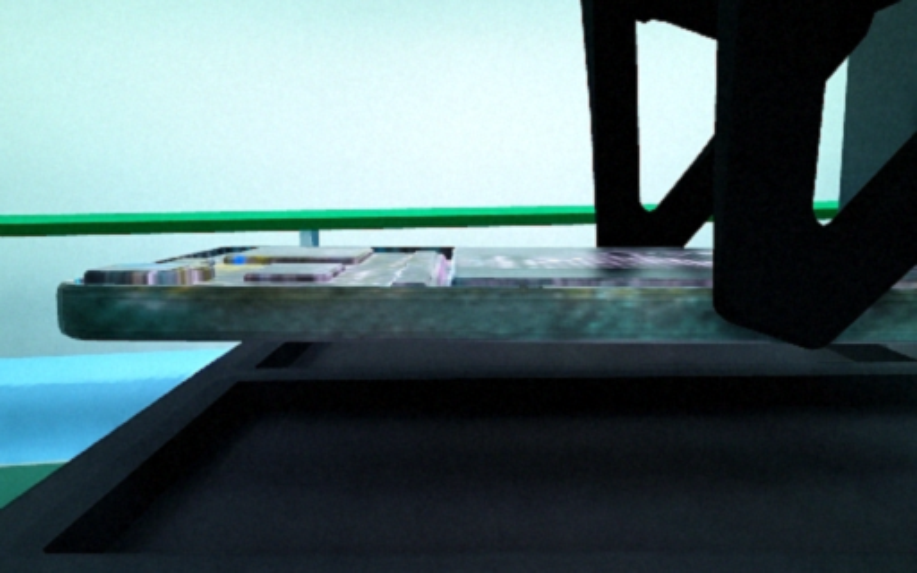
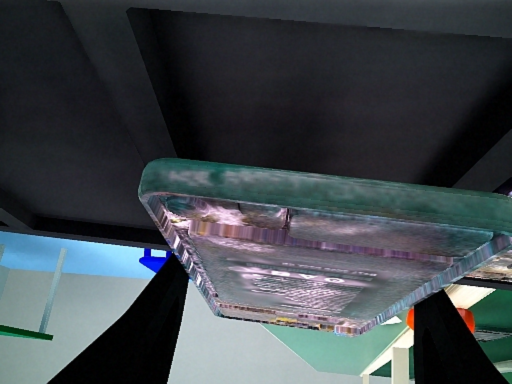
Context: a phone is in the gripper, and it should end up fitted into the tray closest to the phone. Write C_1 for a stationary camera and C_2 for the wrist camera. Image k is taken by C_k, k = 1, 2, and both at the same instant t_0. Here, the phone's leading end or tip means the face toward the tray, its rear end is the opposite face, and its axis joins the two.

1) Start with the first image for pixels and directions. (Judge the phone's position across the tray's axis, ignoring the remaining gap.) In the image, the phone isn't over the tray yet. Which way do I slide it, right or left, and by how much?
Right, 5 mm
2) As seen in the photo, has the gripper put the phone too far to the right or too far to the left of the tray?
It has put it too far to the left.
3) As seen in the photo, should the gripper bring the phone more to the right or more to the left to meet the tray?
It should bring it more to the right.
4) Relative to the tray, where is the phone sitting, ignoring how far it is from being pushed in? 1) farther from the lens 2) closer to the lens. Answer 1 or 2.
2
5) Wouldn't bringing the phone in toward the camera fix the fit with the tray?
No
